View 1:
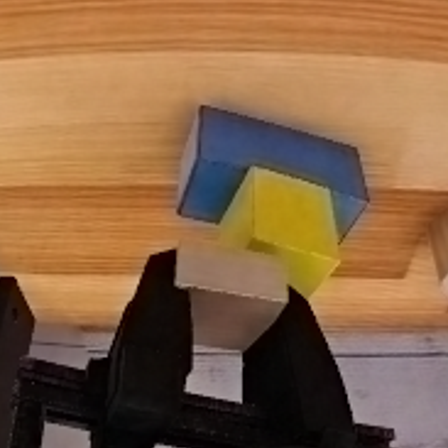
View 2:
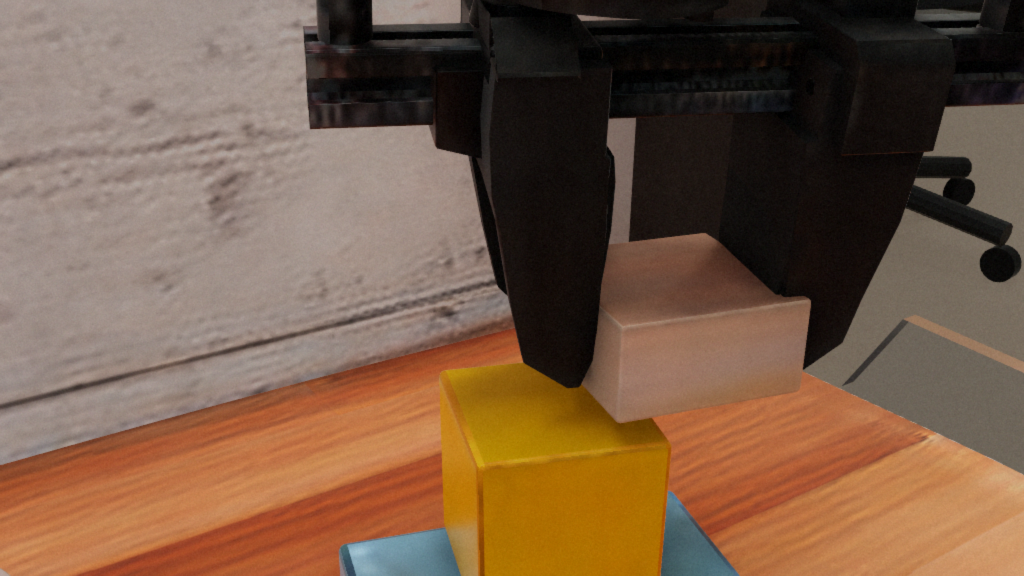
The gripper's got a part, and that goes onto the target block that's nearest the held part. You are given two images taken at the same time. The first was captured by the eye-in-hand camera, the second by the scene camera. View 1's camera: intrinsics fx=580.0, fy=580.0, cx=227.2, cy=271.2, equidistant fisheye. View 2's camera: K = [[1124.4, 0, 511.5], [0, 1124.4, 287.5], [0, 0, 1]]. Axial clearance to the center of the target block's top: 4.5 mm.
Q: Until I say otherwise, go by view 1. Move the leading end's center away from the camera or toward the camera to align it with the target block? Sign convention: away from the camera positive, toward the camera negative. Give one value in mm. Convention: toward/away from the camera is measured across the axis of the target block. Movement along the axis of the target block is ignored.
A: 6.7
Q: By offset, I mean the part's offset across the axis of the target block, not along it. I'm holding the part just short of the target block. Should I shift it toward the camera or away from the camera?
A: I should shift it away from the camera.
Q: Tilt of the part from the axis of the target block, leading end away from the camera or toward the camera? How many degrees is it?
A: Toward, 1°
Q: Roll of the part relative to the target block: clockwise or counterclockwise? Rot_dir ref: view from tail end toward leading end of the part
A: Counterclockwise
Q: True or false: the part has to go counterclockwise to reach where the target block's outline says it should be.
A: False.
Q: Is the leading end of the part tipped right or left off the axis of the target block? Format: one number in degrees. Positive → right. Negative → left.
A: 1
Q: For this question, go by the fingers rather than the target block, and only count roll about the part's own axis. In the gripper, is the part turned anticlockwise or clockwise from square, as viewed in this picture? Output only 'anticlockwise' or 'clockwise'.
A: anticlockwise
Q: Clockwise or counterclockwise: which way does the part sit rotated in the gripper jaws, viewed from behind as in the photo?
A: Counterclockwise
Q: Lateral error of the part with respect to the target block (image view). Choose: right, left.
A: Left
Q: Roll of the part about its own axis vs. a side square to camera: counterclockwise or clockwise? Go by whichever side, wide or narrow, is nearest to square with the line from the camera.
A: Clockwise
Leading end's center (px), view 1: (220, 278)
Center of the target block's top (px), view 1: (277, 278)
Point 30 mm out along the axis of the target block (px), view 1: (281, 368)
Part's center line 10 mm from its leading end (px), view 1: (219, 307)
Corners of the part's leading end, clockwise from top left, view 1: (179, 237), (286, 256), (255, 312), (161, 297)
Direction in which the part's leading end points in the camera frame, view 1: [0.02, -0.81, 0.58]
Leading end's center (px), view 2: (662, 364)
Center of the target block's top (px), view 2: (548, 403)
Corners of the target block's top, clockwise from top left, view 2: (437, 368), (608, 351), (674, 443), (476, 467)
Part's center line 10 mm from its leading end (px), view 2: (666, 303)
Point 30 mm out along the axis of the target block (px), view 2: (554, 213)
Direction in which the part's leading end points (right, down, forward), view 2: [-0.01, 0.93, 0.38]
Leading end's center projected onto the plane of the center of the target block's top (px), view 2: (660, 390)
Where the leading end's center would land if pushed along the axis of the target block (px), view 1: (221, 265)
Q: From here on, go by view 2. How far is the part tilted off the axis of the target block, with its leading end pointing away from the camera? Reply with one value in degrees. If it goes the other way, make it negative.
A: -1
